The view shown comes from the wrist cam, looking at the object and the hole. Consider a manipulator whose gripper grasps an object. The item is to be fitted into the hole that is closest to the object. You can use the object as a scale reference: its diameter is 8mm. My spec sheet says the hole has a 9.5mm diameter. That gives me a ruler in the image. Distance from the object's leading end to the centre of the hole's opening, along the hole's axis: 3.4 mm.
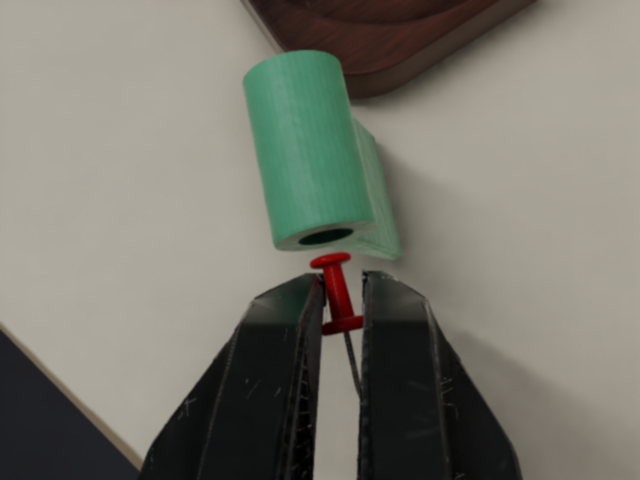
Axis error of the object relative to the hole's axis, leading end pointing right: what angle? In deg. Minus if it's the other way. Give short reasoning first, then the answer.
Leading end at (329, 254)
20 mm back along its center line: (356, 376)
If it were straight, that would be at (355, 377)
The difference has a component of 0.9 px right
At about 6.36 px/mm, that's 0.9 / 6.36 = 0.1 mm
Its tail end leans asin(0.1 / 20) = 0° that way
Answer: 0
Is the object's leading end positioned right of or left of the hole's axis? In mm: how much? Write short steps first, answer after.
Leading end at (329, 254), hole at (326, 237)
Gap along the axis ≈ 3.4 mm
Pushed straight in, it lands at (324, 234)
Its miss has a component of 0.6 px left
Scale that way ≈ 6.02 px/mm
Offset = 0.6 / 6.02 = 0.1 mm
Answer: left, 0.1 mm
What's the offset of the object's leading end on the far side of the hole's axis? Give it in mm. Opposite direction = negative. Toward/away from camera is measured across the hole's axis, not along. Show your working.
Leading end at (329, 254), hole at (326, 237)
Gap along the axis ≈ 3.4 mm
Pushed straight in, it lands at (324, 234)
Its miss has a component of 3.0 px towards the camera
Scale that way ≈ 1.29 px/mm
Offset = 3.0 / 1.29 = 2.3 mm
Answer: -2.3
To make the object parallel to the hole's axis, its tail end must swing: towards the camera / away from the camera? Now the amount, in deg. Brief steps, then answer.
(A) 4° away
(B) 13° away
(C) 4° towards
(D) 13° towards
If it were straight, the object would be seen about 79° from end-on
It's seen about 83° from end-on
Its tail end leans 83 - 79 = 4° away from the camera, so its leading end points towards the camera
Answer: C
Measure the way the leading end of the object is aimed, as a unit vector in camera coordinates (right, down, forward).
[-0.21, -0.97, 0.15]
